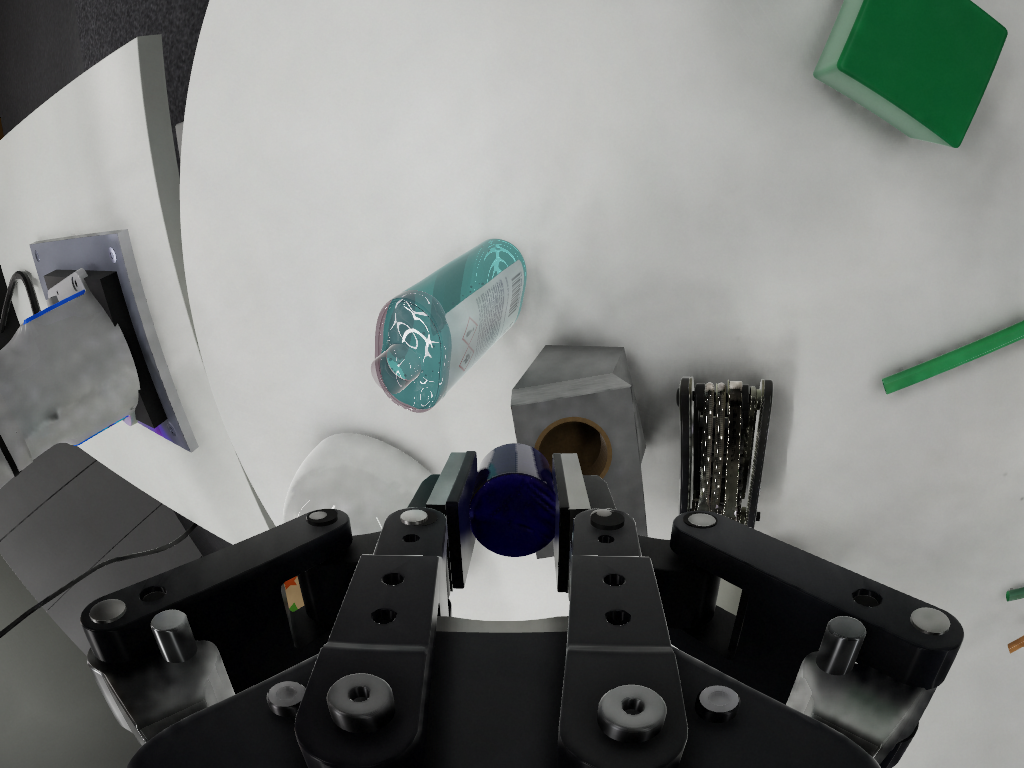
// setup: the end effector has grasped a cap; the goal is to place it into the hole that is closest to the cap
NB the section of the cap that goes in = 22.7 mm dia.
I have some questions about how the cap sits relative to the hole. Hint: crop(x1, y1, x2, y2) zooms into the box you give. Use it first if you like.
crop(370, 270, 680, 580)
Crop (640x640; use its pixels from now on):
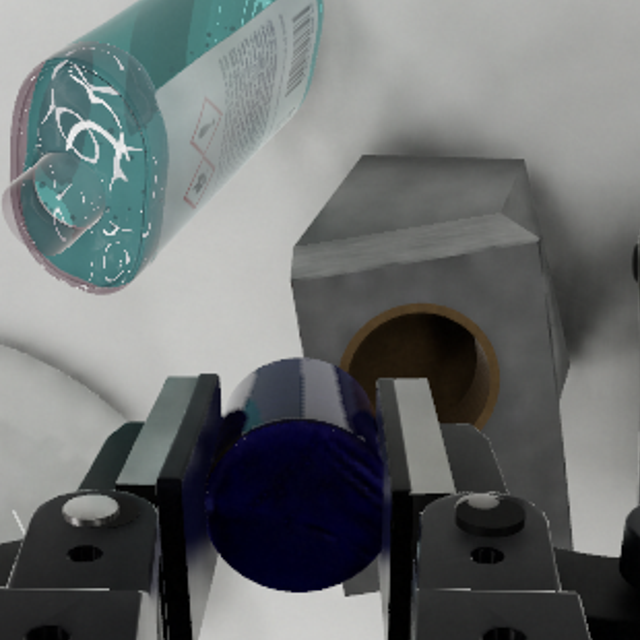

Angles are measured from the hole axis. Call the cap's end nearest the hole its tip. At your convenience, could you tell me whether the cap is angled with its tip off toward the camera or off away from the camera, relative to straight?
Toward

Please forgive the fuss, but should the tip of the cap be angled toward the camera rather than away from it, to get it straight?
No

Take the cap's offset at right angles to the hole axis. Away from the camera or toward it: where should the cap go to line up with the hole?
Away from it

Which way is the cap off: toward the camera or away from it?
Toward the camera, 8.7 mm.
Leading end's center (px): [299, 431]
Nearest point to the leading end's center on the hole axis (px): [448, 461]
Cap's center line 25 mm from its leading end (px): [299, 504]
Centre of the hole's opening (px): [419, 383]
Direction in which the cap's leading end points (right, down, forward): [0.01, -0.18, 0.98]
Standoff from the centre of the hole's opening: 41.6 mm
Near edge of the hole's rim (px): [406, 313]
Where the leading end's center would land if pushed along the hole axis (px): [300, 358]
